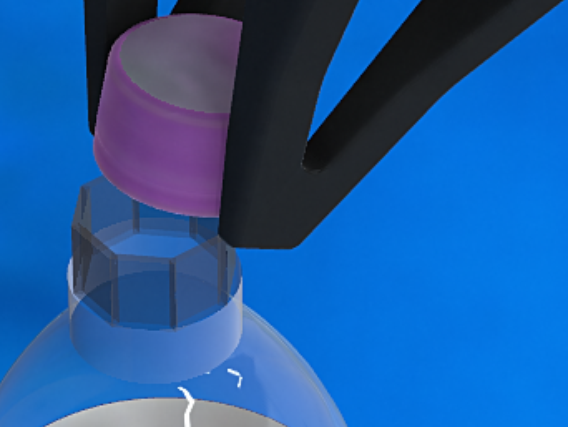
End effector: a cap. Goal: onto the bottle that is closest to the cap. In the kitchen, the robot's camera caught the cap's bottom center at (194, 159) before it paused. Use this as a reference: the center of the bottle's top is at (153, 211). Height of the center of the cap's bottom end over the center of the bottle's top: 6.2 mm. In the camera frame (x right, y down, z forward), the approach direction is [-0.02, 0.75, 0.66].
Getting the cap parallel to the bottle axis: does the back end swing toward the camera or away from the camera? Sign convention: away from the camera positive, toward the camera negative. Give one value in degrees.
-5

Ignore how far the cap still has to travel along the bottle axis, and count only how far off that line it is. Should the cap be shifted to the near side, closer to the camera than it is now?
Yes

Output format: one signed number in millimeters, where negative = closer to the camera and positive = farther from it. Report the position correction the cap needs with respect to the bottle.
-4.4

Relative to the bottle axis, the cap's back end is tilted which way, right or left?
right

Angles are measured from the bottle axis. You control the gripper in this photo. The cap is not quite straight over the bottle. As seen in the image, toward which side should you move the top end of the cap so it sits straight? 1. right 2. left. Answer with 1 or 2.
2

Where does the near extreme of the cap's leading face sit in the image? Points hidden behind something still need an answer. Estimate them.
(196, 218)

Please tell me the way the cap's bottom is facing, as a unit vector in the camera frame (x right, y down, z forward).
[-0.15, 0.80, 0.57]

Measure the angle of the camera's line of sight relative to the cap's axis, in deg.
56°

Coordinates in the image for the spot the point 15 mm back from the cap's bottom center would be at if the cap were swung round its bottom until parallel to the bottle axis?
(193, 80)

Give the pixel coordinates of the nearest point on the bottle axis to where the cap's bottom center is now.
(152, 179)

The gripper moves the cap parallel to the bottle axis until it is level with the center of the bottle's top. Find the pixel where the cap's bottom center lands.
(194, 192)
